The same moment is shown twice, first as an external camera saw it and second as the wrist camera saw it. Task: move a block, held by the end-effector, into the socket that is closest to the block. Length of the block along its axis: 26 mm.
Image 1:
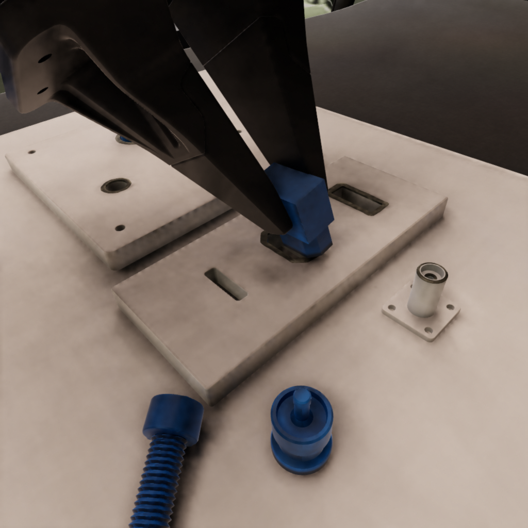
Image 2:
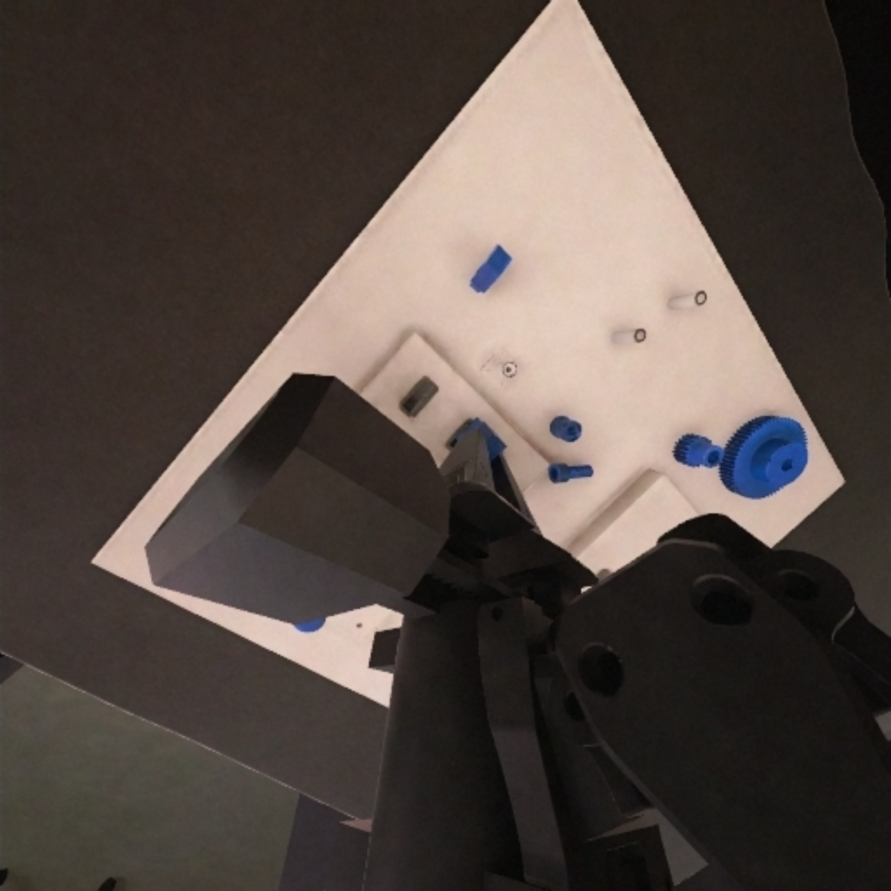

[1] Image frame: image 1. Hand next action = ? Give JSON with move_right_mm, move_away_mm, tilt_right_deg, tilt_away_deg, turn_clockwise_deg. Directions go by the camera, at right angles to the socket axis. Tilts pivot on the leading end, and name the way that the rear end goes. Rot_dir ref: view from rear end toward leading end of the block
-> {"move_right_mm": -5.0, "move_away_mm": 3.0, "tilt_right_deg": 14, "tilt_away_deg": 5, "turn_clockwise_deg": 0}
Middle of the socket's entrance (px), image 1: [289, 243]
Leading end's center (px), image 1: [304, 243]
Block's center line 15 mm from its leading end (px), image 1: [293, 209]
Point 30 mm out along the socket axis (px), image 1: [288, 163]
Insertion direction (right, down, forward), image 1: [0.05, 0.74, 0.67]
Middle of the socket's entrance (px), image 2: [464, 438]
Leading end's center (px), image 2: [470, 431]
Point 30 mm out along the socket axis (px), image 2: [477, 453]
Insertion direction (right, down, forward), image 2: [-0.15, -0.27, 0.95]
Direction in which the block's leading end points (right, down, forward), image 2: [-0.23, -0.49, 0.84]
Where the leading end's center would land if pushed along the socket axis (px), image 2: [470, 430]
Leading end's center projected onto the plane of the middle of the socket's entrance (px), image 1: [304, 248]
